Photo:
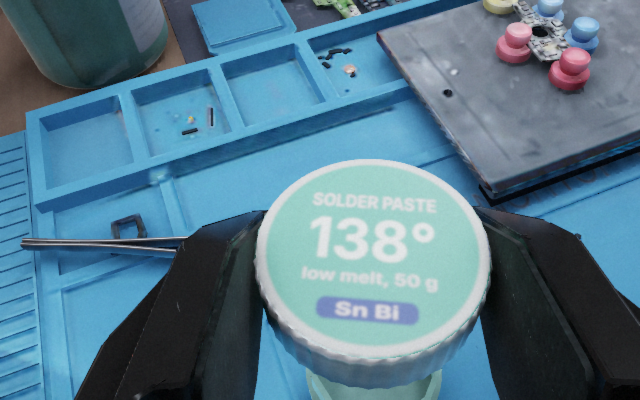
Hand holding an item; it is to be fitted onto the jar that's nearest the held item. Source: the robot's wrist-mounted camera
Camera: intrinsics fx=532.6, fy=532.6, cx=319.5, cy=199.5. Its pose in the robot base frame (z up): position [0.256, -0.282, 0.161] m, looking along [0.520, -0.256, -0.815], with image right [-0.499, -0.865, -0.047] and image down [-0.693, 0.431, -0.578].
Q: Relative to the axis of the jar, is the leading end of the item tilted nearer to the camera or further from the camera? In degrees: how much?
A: Nearer, 2 degrees
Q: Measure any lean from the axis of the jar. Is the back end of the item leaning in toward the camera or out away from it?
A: away
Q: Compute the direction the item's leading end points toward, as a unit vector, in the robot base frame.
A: [-0.03, 0.02, -1.00]
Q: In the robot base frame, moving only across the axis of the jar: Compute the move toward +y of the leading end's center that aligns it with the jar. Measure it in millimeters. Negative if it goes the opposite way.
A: -3
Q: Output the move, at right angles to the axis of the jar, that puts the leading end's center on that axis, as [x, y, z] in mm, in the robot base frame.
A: [-0.1, -2.9, 0.0]
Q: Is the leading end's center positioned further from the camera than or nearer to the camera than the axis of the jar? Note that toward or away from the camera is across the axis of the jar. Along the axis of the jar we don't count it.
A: Nearer
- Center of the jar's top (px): (374, 355)
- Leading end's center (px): (369, 282)
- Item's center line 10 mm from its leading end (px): (370, 252)
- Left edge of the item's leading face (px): (264, 271)
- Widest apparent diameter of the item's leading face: 217 px
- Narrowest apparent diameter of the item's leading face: 191 px
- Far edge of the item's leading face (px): (377, 197)
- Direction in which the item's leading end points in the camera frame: [0.04, 0.61, 0.79]
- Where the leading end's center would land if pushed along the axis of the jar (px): (364, 360)
